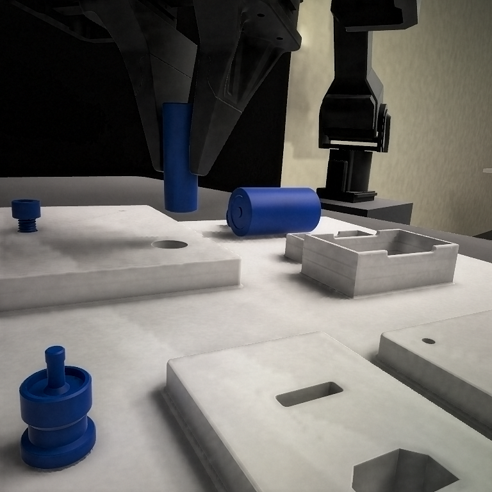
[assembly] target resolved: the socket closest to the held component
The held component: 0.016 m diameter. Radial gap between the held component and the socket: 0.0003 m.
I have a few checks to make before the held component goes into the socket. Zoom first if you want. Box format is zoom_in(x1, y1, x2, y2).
zoom_in(80, 70, 270, 260)
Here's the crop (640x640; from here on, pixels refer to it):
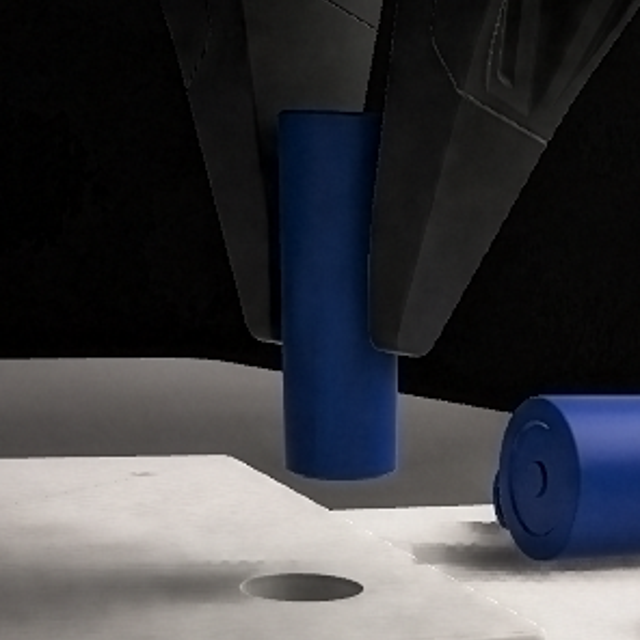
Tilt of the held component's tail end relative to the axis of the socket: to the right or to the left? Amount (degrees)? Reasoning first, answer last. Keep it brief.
Bottom at (341, 470)
30 mm back along its center line: (339, 257)
If it were straight, that would be at (346, 257)
The difference has a component of 7.1 px to the left
At about 7.3 px/mm, that's 7.1 / 7.3 = 1.0 mm
Its tail end leans asin(1.0 / 30) = 2° that way, so its bottom points to the right
=> 2 degrees left
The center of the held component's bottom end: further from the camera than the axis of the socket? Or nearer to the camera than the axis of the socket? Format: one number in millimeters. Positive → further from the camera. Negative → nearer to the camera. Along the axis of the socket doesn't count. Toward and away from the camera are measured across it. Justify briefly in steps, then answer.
Bottom at (341, 470), socket at (302, 586)
Gap along the axis ≈ 15.4 mm
Pushed straight in, it lands at (338, 573)
Its miss has a component of 13.5 px further from the camera
Scale that way ≈ 1.61 px/mm
Offset = 13.5 / 1.61 = 8.4 mm
=> 8.4
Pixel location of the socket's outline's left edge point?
(240, 585)
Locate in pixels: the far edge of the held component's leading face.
(340, 459)
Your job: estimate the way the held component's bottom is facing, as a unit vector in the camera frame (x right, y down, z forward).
[-0.03, 0.96, 0.28]
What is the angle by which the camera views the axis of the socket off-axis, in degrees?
76
